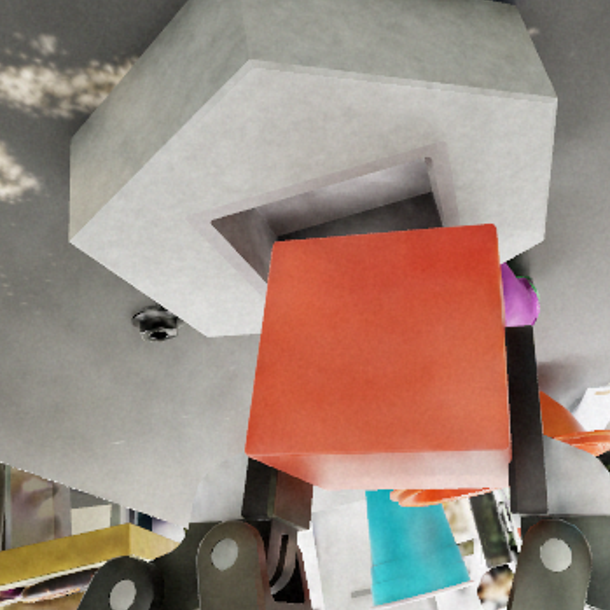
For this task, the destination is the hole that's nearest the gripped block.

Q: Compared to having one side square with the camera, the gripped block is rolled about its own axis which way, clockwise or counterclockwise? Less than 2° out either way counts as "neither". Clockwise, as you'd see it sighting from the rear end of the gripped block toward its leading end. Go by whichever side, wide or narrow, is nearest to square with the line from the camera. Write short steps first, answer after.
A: Across its leading end, its midline runs from (308, 288) to (501, 274)
Square to the camera, that would run from (303, 279) to (500, 283)
So it's rolled about 12° counterclockwise
Answer: Counterclockwise
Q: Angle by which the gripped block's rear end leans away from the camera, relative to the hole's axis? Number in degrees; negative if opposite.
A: -1
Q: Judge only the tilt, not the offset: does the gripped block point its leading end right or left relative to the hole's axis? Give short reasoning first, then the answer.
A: Leading end at (402, 281)
30 mm back along its center line: (399, 405)
If it were straight, that would be at (433, 402)
The difference has a component of 33.8 px left
At about 4.65 px/mm, that's 33.8 / 4.65 = 7.3 mm
Its rear end leans asin(7.3 / 30) = 14° that way, so its leading end points right
Answer: Right
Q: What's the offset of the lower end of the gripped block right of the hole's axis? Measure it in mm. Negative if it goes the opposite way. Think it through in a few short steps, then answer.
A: Leading end at (402, 281), hole at (348, 242)
Gap along the axis ≈ 13.8 mm
Pushed straight in, it lands at (390, 233)
Its miss has a component of 43.0 px right
Scale that way ≈ 4.06 px/mm
Offset = 43.0 / 4.06 = 10.6 mm
Answer: 10.6
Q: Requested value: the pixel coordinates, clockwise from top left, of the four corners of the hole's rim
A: (208, 221), (431, 155), (452, 258), (287, 306)
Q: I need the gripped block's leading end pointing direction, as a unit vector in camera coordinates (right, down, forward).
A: [0.01, -0.90, 0.44]
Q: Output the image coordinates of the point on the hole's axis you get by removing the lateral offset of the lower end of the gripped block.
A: (359, 291)
